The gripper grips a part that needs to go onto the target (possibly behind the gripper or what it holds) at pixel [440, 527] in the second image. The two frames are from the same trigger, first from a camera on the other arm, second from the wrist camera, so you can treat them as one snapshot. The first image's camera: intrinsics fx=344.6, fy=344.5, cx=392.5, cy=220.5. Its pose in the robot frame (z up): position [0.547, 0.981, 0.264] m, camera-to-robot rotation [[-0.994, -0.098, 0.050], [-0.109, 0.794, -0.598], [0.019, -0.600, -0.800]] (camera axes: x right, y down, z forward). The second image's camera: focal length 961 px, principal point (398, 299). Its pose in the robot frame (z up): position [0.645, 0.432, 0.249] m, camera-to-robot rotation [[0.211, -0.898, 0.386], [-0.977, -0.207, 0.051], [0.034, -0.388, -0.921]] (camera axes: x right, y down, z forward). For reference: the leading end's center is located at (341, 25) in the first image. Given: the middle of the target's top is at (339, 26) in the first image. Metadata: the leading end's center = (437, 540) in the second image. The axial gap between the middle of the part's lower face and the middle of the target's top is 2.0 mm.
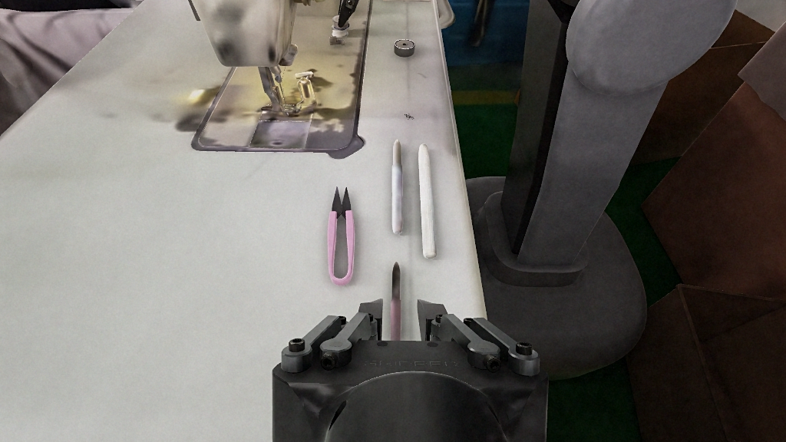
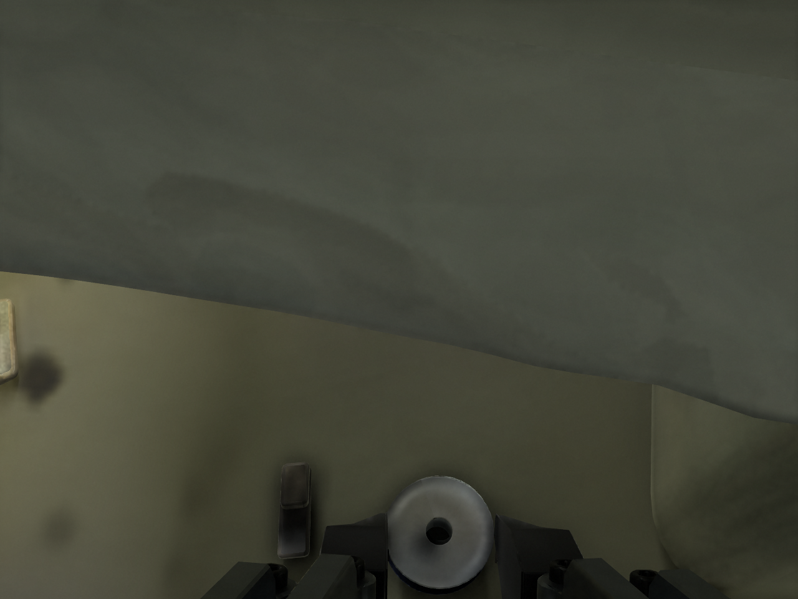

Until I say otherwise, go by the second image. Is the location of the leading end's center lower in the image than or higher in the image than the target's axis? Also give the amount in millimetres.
lower, 3.3 mm
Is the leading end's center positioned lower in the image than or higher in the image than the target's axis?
lower
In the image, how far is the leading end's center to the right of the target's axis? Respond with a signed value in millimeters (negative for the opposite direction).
-1.0
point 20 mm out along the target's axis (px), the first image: (338, 13)
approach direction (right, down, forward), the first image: [-0.02, 0.60, 0.80]
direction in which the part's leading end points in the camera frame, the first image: [0.01, 0.58, 0.82]
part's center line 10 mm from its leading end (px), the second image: (439, 531)
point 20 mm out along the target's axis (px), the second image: (446, 512)
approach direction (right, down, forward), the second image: [-0.03, 0.39, 0.92]
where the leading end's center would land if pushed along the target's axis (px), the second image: (436, 541)
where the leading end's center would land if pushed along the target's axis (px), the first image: (341, 27)
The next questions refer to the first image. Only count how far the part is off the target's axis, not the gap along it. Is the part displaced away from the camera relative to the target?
No
